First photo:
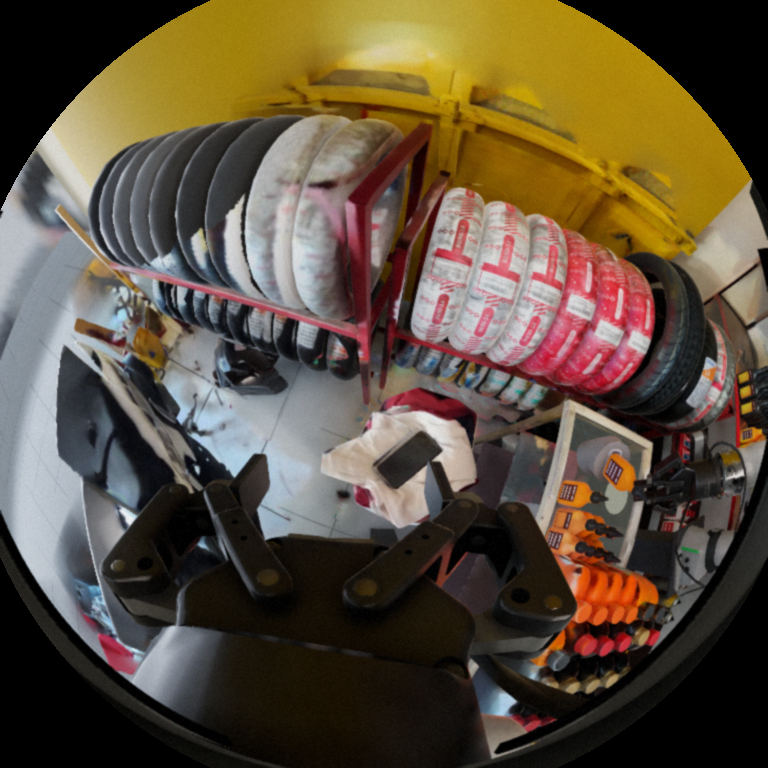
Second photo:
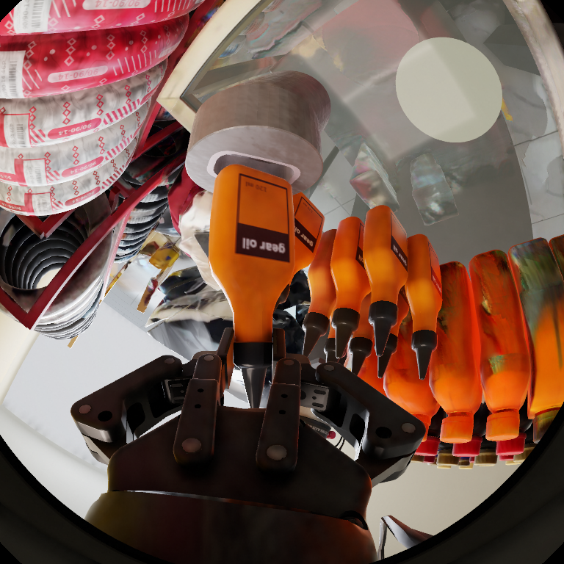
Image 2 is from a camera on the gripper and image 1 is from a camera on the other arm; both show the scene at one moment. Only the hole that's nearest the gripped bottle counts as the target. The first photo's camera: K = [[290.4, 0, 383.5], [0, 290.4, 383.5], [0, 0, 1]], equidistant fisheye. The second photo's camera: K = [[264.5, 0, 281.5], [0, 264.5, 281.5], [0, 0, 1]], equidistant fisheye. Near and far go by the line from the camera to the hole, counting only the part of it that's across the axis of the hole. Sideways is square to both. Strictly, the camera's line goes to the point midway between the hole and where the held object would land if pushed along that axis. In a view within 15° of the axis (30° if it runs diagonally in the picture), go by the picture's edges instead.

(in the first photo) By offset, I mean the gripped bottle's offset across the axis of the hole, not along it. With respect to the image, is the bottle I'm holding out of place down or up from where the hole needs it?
down

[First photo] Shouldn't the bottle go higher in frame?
Yes

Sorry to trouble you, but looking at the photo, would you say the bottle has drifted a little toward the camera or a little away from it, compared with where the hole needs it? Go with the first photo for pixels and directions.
toward

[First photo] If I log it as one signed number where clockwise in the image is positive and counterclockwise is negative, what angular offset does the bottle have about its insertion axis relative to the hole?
7°

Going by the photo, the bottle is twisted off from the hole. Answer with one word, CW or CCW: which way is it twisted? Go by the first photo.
CW

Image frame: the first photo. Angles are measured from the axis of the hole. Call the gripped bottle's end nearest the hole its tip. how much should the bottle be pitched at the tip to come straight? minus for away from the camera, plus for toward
-3°

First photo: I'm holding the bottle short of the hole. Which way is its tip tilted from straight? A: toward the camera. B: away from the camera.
A

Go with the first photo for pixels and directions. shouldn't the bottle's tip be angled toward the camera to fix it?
no

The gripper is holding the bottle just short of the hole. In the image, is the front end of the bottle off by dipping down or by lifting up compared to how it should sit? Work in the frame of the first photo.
down

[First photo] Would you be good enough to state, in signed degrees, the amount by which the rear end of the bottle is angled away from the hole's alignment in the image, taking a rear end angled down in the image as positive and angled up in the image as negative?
-4°
